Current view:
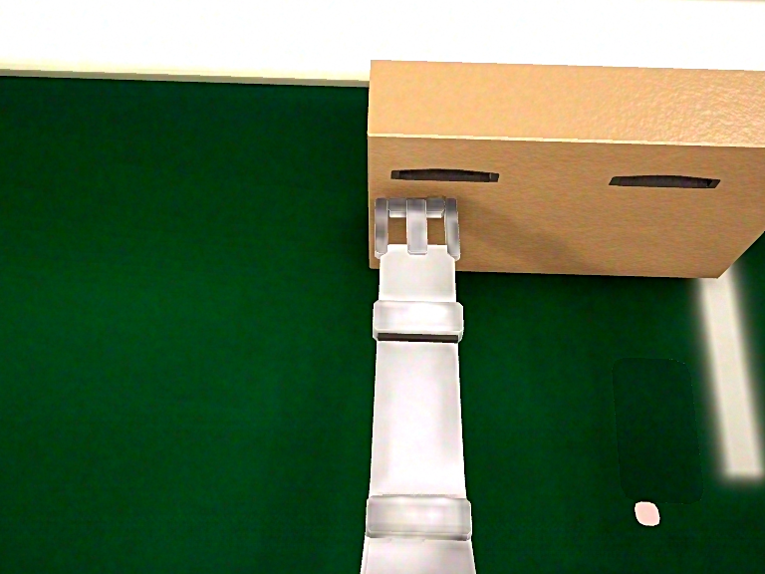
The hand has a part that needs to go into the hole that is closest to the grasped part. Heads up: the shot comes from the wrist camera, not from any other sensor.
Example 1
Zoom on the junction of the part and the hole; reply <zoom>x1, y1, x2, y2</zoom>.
<zoom>250, 130, 650, 530</zoom>
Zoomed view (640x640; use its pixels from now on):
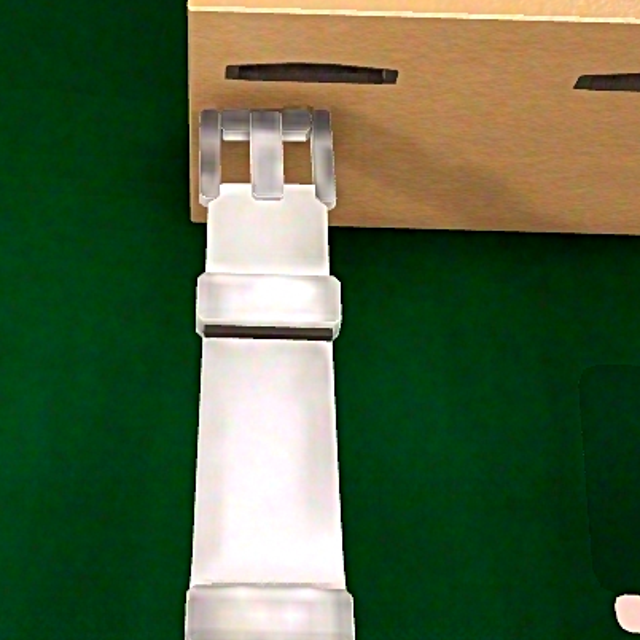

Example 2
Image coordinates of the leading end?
[266, 109]

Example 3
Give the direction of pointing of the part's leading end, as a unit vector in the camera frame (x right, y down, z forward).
[0.04, -0.84, 0.55]

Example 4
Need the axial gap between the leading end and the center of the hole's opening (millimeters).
1.8

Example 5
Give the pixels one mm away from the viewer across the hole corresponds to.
3.4

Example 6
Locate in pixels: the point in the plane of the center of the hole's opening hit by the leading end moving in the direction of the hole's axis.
[266, 99]

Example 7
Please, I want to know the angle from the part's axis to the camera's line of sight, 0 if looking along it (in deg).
50.3

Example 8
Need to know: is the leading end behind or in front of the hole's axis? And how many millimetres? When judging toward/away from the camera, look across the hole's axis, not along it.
8.1 mm behind

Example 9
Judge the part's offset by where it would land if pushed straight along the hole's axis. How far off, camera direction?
8.1 mm too far from the camera.

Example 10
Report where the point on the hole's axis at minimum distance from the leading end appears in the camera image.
[311, 83]

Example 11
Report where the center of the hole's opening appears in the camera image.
[311, 72]

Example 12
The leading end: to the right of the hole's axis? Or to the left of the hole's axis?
Left

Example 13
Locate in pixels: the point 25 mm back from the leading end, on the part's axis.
[263, 241]

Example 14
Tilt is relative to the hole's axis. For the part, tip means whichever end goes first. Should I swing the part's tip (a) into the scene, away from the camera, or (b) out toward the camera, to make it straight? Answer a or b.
b
